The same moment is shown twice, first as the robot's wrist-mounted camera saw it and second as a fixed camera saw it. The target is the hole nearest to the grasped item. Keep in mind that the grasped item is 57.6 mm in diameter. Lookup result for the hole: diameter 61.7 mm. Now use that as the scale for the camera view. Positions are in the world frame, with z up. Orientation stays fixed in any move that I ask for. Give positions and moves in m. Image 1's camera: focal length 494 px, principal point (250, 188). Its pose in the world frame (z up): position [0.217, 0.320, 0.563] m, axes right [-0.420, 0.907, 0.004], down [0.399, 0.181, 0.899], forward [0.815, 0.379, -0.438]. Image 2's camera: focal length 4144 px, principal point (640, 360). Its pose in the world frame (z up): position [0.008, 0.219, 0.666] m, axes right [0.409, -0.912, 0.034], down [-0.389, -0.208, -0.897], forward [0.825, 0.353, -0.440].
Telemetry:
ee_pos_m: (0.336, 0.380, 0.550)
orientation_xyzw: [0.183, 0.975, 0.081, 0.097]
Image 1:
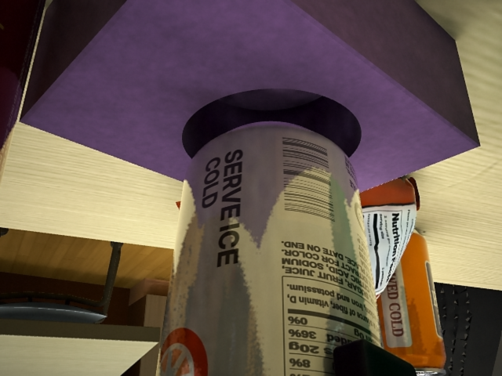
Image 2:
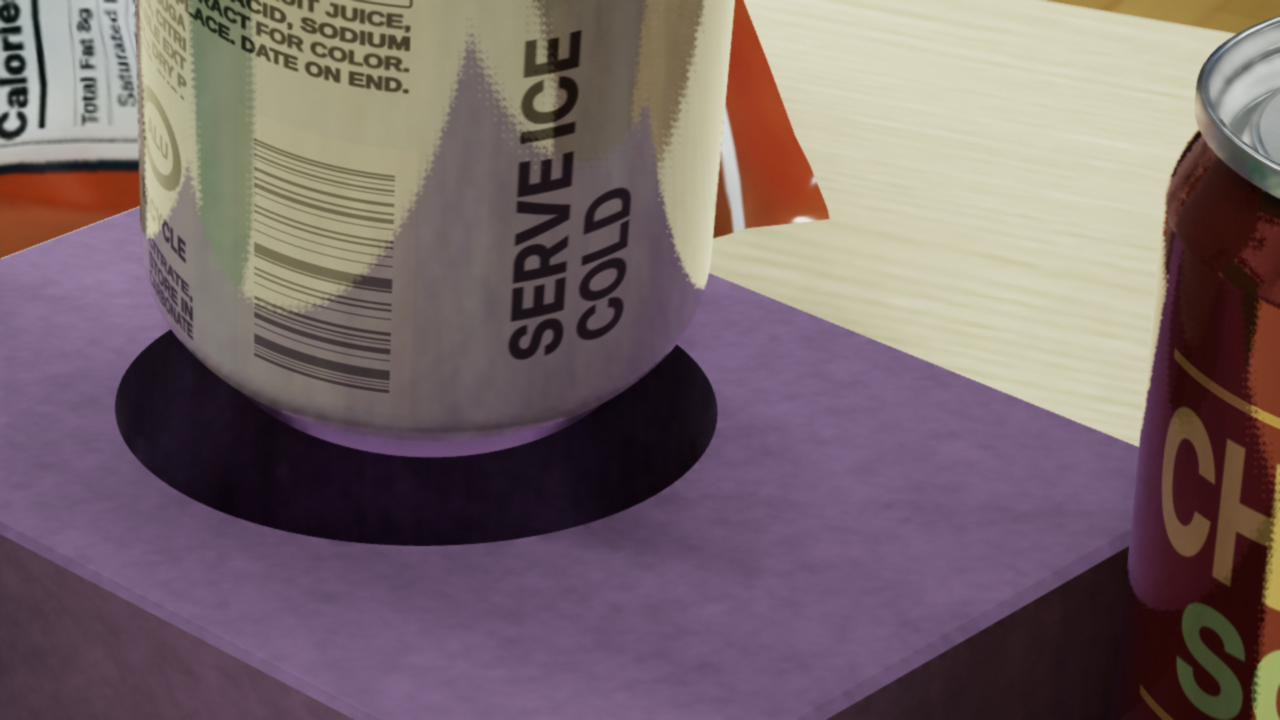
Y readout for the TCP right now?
0.380 m
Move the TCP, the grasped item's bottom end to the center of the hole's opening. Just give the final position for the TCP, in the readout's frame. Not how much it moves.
(0.332, 0.379, 0.541)
